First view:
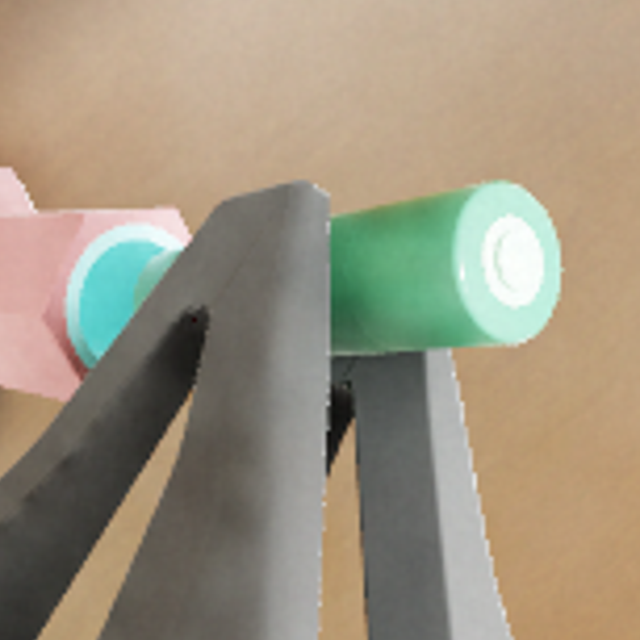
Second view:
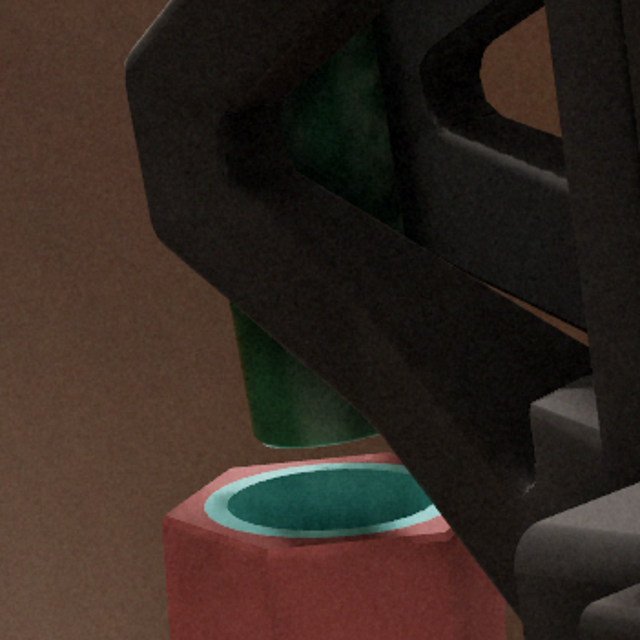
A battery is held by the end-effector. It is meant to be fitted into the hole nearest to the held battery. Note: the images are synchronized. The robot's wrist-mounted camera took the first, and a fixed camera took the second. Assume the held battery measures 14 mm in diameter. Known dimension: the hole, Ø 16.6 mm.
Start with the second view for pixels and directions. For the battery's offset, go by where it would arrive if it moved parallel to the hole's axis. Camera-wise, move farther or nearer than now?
Nearer

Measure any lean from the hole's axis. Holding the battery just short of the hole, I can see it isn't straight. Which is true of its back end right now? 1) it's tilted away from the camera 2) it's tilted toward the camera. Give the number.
1

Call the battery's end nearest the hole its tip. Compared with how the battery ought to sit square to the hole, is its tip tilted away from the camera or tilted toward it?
Toward it

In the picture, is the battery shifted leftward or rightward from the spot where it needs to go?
It's shifted rightward.

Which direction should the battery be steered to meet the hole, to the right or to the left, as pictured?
It should be steered to the left.

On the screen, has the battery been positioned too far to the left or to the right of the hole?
It has been positioned too far to the right.

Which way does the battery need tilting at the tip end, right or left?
Left

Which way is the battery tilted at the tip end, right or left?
Right

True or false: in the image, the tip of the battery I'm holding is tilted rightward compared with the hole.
True
